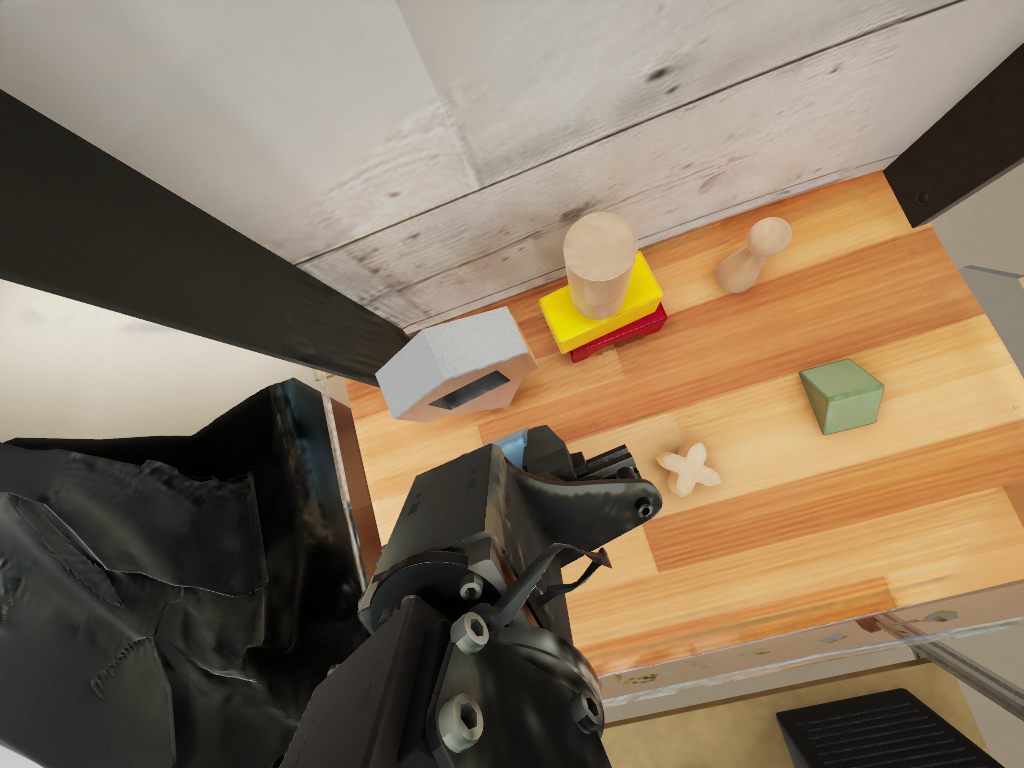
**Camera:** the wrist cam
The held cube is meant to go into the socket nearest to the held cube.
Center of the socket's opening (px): [471, 391]
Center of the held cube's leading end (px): [494, 443]
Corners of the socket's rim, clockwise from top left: [426, 404], [496, 369], [510, 380], [451, 410]
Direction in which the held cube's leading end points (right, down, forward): [-0.41, -0.91, 0.01]
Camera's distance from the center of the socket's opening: 19.3 cm
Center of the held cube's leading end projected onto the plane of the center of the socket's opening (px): [470, 389]
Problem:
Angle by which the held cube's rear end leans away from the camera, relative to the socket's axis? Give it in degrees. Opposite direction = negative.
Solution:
11
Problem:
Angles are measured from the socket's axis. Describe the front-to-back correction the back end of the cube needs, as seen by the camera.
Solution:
Leaning toward the camera
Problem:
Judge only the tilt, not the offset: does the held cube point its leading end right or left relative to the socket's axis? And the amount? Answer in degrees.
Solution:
0°
